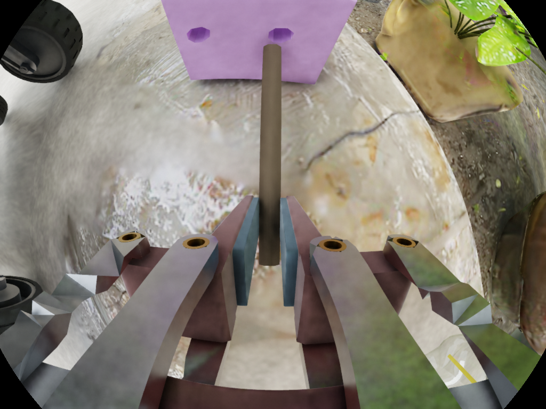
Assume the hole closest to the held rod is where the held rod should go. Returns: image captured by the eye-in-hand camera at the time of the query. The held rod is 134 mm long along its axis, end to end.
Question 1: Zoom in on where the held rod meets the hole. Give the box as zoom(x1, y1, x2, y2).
zoom(220, 0, 330, 110)
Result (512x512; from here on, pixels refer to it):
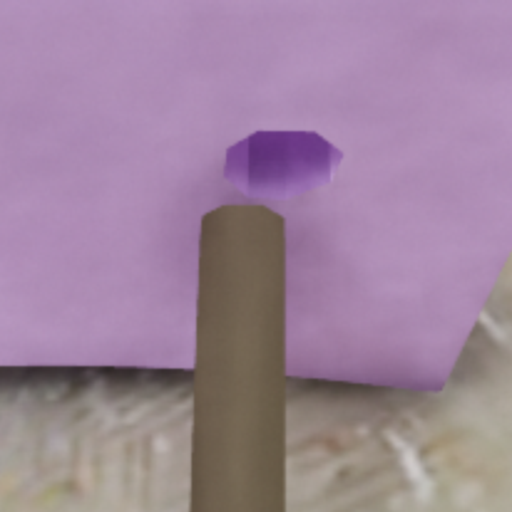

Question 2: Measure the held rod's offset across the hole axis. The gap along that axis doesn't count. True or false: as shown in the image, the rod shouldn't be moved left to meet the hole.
True

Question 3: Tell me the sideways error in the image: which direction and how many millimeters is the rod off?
Left, 5.8 mm

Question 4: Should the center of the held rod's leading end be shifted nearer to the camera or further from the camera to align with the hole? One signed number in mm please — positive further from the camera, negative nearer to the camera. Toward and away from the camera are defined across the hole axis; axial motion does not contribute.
-0.1

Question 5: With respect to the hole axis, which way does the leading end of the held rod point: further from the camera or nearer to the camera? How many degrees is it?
nearer, 4 deg

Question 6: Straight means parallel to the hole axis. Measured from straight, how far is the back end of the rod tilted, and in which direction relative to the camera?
4°, away from the camera
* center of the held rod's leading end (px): (241,225)
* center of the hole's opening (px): (282,165)
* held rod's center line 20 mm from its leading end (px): (239,330)
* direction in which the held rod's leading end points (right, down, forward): [0.01, -1.00, 0.01]
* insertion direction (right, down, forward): [0.02, -1.00, 0.07]
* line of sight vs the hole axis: 40 deg
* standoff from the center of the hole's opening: 14.3 mm
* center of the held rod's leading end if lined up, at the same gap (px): (283,225)
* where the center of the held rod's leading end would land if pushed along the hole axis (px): (243,165)
